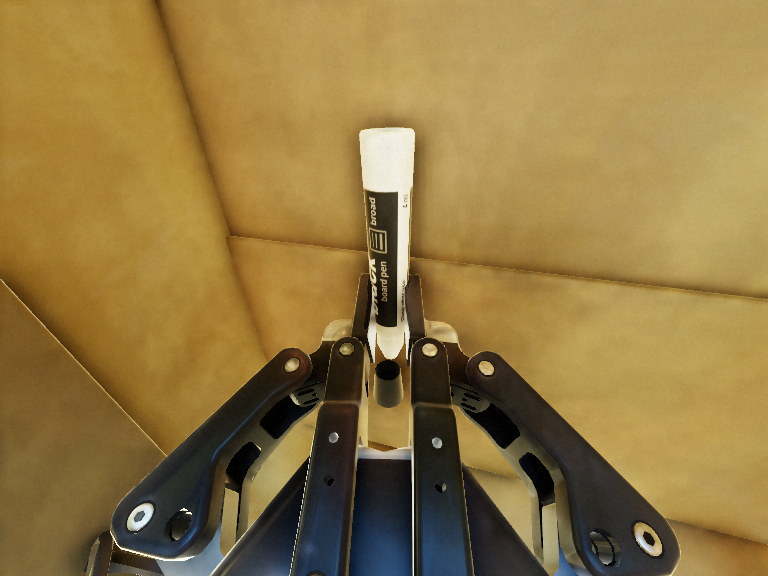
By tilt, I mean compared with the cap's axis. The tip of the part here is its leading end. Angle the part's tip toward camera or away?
toward
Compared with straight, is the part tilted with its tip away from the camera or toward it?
It's tilted with its tip away from the camera.
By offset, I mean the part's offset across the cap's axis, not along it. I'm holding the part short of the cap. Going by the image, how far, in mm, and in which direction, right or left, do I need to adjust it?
2.1 mm, left
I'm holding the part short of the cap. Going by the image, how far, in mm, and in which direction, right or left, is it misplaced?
2.1 mm, right
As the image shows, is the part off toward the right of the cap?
Yes
